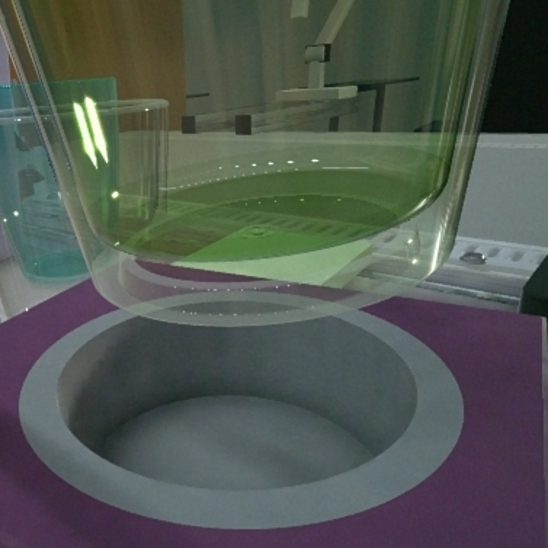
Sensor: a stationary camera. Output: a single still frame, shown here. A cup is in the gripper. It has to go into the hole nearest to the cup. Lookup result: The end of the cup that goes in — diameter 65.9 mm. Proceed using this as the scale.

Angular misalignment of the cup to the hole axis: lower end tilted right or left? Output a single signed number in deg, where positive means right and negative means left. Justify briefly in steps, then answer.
Lower end at x=259, y=250
30 mm back along its center line: x=245, y=62
If it were straight, that would be at x=262, y=60
The difference has a component of 17.5 px left
At about 6.7 px/mm, that's 17.5 / 6.7 = 2.6 mm
Its tail end leans asin(2.6 / 30) = 5° that way, so its lower end points right
So: 5

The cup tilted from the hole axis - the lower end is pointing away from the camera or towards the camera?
away

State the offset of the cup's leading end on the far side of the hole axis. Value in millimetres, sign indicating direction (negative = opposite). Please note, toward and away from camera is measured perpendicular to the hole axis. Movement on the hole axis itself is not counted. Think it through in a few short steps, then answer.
Lower end at x=259, y=250, hole at x=228, y=367
Gap along the axis ≈ 23.1 mm
Pushed straight in, it lands at x=257, y=363
Its miss has a component of 5.1 px away from the camera
Scale that way ≈ 2.55 px/mm
Offset = 5.1 / 2.55 = 2.0 mm
So: 2.0

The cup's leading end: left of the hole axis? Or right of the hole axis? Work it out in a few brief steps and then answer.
Lower end at x=259, y=250, hole at x=228, y=367
Gap along the axis ≈ 23.1 mm
Pushed straight in, it lands at x=257, y=363
Its miss has a component of 29.7 px right
Scale that way ≈ 5.15 px/mm
Offset = 29.7 / 5.15 = 5.8 mm
So: right
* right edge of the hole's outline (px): x=410, y=370
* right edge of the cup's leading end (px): x=443, y=230
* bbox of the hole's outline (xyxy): [56, 301, 415, 490]
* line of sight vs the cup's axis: 70 degrees
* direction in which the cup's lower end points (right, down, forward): [0.16, 0.88, 0.45]
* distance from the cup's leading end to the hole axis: 6.1 mm
